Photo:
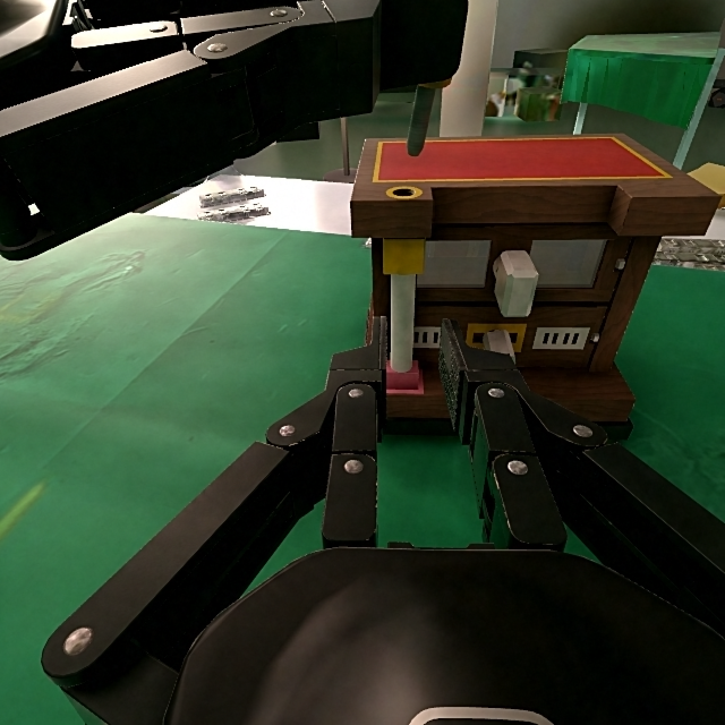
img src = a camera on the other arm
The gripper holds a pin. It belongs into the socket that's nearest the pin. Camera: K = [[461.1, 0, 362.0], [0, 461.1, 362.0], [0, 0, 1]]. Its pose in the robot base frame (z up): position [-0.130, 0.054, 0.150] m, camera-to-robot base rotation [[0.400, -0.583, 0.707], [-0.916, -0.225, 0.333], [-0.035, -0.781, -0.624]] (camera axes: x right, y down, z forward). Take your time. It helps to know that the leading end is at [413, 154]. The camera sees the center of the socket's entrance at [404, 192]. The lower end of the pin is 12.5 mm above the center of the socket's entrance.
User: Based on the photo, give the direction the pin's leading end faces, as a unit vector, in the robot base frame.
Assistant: [0.17, 0.22, -0.96]

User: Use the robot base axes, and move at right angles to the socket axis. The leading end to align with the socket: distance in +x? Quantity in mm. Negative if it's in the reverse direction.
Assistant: -2.6

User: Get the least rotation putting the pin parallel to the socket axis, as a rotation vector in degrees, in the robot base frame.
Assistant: [-13, 10, 0]

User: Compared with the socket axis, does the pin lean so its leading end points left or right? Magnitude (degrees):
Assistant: 9° left

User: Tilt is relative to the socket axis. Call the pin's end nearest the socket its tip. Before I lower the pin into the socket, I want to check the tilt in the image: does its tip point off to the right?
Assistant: No

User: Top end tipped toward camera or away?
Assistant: toward

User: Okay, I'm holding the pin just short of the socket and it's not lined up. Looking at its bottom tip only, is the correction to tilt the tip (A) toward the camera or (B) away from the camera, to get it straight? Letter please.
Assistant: A

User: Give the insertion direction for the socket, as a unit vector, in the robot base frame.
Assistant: [0.00, 0.00, -1.00]

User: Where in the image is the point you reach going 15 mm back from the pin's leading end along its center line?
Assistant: [422, 109]

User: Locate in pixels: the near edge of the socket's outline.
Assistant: [403, 195]

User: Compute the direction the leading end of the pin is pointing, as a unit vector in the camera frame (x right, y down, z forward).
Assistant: [-0.10, 0.60, 0.80]

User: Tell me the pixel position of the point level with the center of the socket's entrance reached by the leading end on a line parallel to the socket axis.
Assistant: [412, 190]
